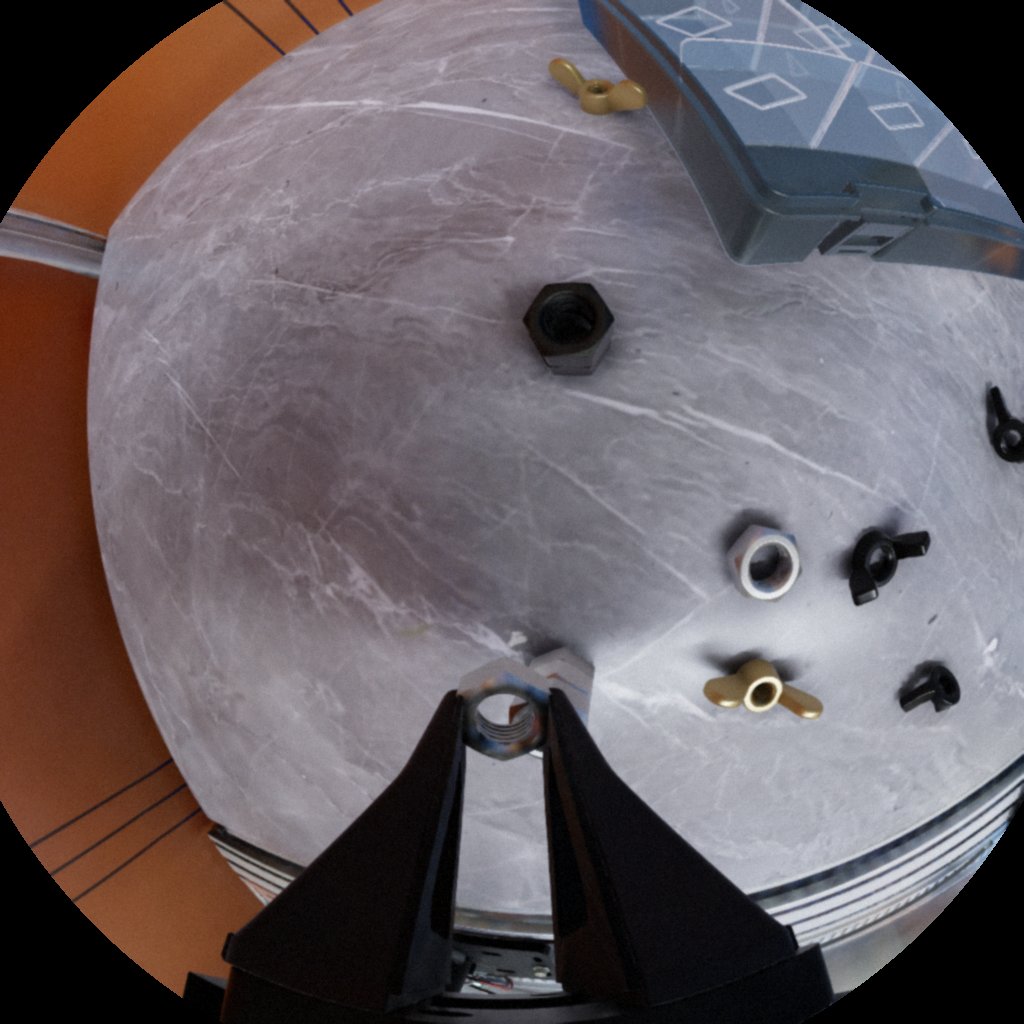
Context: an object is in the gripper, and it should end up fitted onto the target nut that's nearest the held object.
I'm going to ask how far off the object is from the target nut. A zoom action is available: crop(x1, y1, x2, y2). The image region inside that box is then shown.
crop(360, 510, 670, 820)
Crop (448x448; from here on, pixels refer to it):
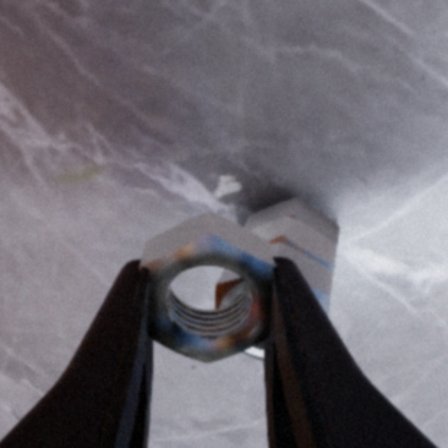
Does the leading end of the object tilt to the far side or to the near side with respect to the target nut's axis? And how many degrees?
9 degrees to the far side
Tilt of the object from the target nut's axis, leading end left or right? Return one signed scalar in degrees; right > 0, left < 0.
-14
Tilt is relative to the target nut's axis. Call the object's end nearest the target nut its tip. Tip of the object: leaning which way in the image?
Left
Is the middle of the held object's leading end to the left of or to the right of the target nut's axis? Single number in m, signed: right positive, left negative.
-0.0144
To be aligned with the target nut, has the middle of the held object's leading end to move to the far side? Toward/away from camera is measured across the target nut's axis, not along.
Yes
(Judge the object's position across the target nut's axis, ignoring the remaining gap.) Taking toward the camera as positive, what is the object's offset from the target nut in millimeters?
12.5 mm
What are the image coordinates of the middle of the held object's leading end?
x=208, y=273
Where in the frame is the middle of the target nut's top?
x=268, y=320
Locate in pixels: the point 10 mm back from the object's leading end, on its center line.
x=208, y=299
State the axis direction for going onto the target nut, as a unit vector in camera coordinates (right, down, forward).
[0.24, -0.10, 0.97]
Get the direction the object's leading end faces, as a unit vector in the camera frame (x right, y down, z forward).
[-0.03, -0.02, 1.00]
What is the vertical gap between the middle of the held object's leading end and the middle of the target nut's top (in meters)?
0.0088
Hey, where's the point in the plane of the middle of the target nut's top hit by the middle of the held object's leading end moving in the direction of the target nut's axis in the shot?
x=219, y=251
